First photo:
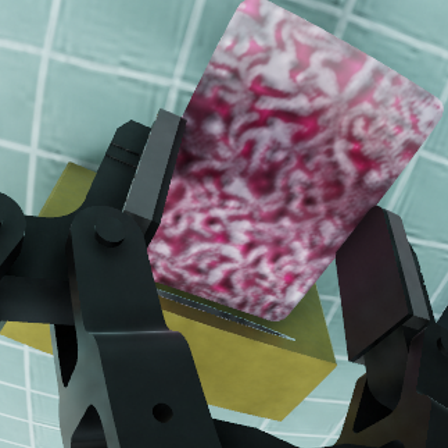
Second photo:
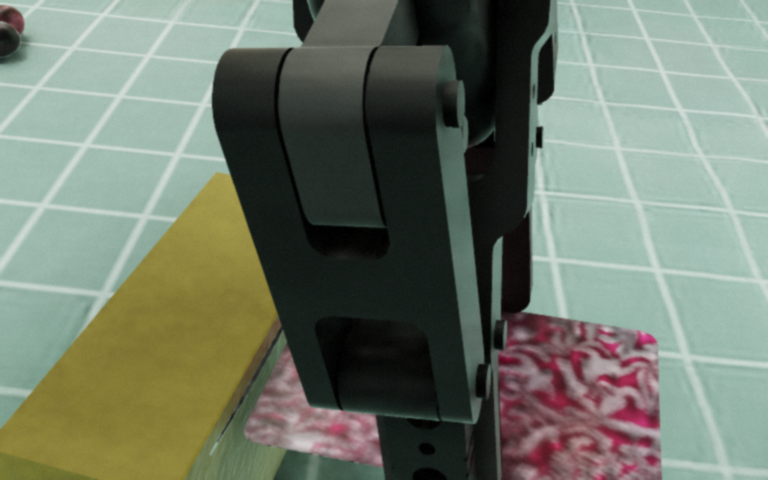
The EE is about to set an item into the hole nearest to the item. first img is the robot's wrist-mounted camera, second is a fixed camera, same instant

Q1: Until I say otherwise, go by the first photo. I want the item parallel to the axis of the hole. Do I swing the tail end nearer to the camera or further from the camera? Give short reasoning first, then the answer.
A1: If it were straight, the item would be seen about 51° from end-on
It's seen about 47° from end-on
Its tail end leans 51 - 47 = 4° nearer to the camera, so its leading end points further from the camera
So: further
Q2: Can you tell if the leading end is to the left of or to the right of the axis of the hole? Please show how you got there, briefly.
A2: Leading end at (200, 297), hole at (206, 308)
Gap along the axis ≈ 2.2 mm
Pushed straight in, it lands at (197, 302)
Its miss has a component of 11.0 px to the left
Scale that way ≈ 3.23 px/mm
Offset = 11.0 / 3.23 = 3.4 mm
So: left
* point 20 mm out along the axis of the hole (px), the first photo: (235, 263)
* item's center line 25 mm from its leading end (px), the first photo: (235, 241)
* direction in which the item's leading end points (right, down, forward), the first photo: [-0.47, 0.75, 0.47]
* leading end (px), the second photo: (281, 352)
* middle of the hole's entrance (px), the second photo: (268, 353)
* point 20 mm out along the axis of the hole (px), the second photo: (350, 373)
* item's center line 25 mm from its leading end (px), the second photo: (385, 370)
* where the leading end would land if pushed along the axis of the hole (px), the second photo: (272, 350)
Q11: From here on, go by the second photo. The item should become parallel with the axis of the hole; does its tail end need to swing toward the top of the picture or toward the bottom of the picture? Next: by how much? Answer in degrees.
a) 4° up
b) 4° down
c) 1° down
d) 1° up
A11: b
